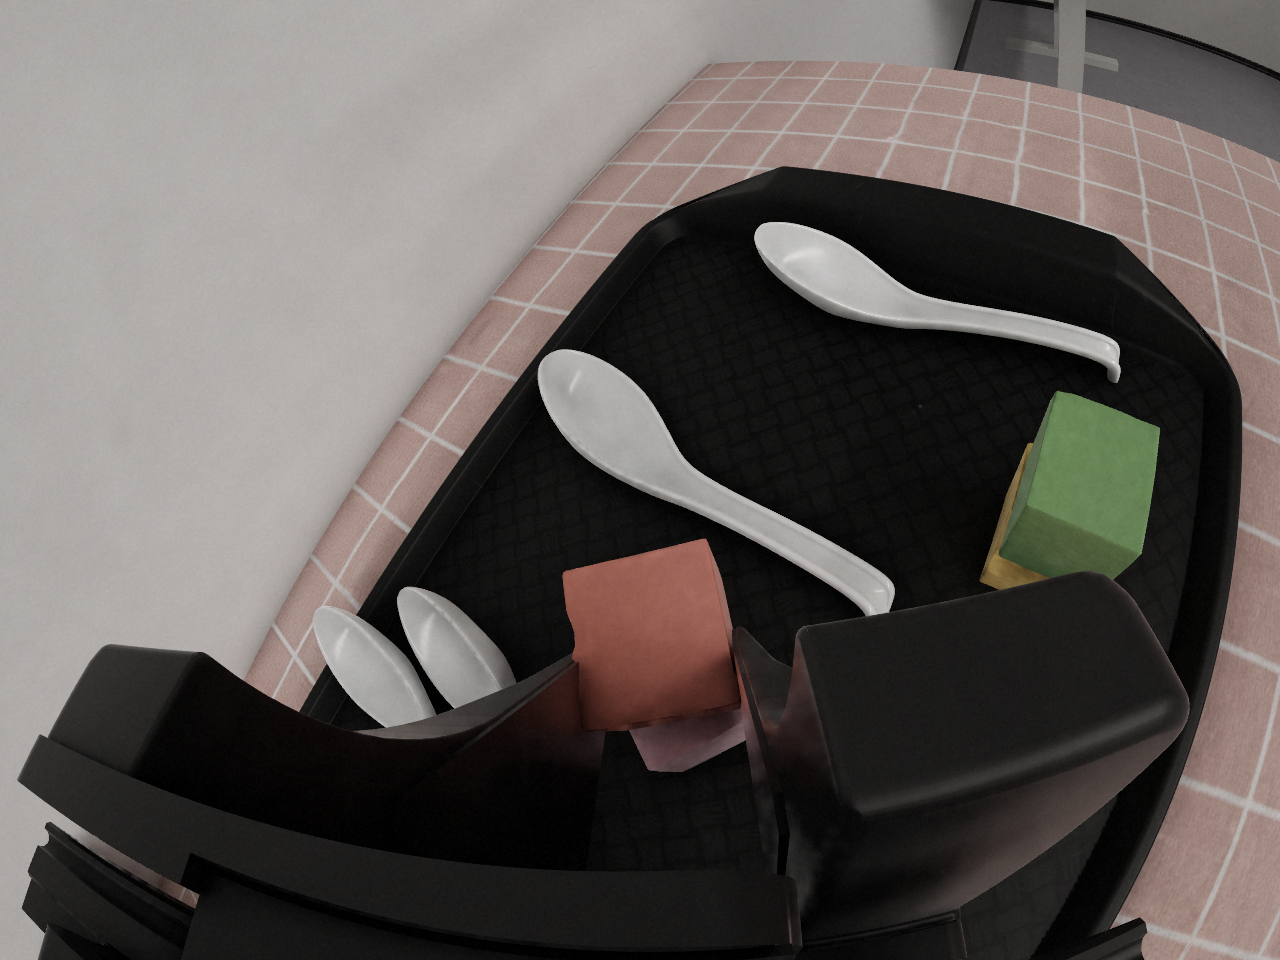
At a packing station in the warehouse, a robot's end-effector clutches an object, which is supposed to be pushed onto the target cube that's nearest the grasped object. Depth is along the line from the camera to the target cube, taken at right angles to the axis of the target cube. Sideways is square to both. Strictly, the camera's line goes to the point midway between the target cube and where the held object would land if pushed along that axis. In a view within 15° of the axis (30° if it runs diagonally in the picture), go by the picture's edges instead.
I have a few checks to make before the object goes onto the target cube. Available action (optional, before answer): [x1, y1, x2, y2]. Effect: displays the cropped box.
[440, 480, 810, 850]
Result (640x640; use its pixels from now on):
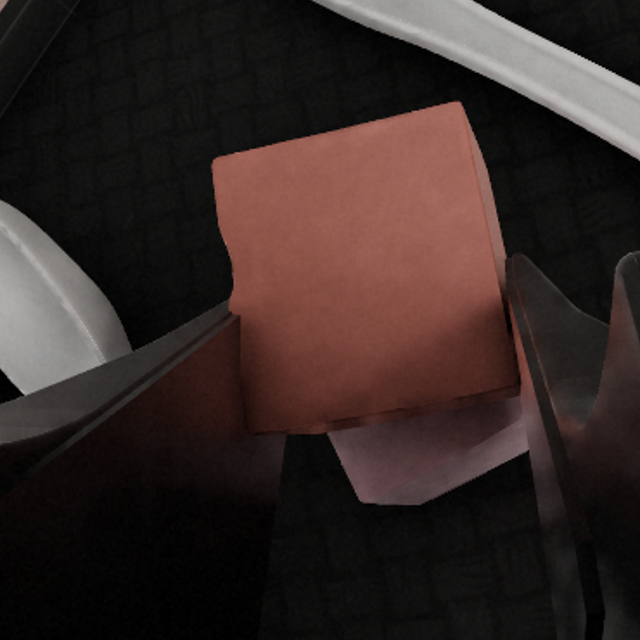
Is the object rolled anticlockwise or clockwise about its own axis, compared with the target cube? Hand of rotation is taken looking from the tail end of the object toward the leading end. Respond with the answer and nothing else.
Clockwise
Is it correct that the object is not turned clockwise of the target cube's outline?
No
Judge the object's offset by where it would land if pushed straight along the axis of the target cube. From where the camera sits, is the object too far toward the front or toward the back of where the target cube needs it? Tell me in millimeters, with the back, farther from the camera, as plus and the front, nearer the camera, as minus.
+4 mm
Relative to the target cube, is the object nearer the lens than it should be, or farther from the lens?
Farther
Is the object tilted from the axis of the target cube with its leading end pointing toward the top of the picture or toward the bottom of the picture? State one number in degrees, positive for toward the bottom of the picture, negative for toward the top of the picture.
-1
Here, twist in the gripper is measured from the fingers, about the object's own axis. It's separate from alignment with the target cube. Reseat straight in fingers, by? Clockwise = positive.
+6°
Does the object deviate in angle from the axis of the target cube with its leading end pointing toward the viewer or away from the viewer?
Away
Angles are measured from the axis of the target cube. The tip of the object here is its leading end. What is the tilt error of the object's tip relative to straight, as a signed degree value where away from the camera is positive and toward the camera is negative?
+8°
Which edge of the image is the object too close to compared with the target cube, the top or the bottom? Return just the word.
top
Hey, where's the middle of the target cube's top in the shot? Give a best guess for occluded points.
(406, 362)
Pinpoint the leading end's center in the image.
(401, 298)
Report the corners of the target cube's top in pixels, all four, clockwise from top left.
(273, 321), (455, 219), (555, 403), (355, 507)
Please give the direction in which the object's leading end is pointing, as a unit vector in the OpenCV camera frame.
[0.24, 0.41, 0.88]
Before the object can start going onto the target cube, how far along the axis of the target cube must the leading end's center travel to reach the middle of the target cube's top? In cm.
0.7 cm
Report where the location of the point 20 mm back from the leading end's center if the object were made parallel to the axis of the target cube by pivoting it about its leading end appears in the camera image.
(356, 269)
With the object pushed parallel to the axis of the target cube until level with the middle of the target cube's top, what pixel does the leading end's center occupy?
(414, 307)
